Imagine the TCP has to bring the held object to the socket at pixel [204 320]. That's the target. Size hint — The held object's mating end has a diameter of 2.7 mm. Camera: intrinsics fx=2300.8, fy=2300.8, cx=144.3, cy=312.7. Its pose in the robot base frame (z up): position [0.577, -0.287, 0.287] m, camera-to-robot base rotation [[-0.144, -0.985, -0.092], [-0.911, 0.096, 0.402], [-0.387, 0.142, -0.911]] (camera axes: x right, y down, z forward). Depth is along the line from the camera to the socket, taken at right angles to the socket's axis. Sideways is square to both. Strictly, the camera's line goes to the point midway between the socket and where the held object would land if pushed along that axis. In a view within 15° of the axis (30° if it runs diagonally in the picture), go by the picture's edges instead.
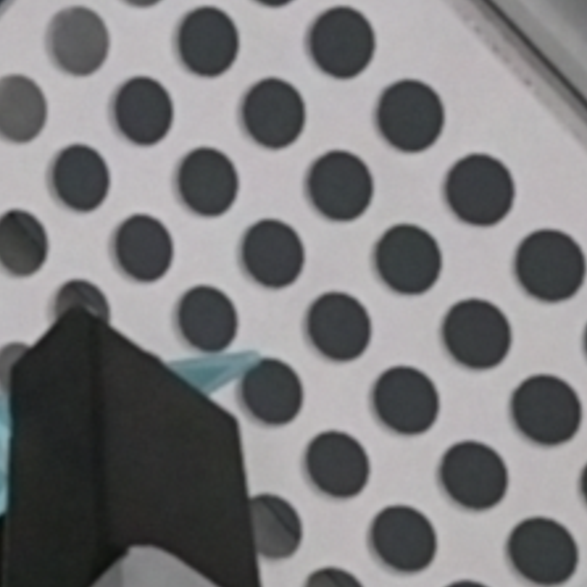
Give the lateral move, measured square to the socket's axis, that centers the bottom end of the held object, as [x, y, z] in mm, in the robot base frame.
[4.2, 6.2, 0.0]
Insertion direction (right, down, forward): [0.39, -0.14, 0.91]
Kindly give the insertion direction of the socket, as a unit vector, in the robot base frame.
[0.00, 0.00, -1.00]
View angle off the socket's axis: 23 degrees
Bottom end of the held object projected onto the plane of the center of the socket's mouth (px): (262, 353)
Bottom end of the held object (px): (254, 357)
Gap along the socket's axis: 0.003 m
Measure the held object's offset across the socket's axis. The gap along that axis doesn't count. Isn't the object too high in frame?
No
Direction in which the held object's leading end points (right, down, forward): [0.37, -0.10, 0.92]
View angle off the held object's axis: 20 degrees
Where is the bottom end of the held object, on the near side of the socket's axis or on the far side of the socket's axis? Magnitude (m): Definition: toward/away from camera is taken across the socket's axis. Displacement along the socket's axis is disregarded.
Near side, 0.005 m
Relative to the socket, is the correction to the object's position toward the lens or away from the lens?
Away from the lens
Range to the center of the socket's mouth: 24.8 cm
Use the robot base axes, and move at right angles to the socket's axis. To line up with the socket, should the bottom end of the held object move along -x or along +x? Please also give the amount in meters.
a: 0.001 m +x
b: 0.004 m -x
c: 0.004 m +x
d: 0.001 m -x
c
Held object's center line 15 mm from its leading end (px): (205, 375)
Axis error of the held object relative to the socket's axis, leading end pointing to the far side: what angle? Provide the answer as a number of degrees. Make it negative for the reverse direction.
2
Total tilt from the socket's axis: 3 degrees
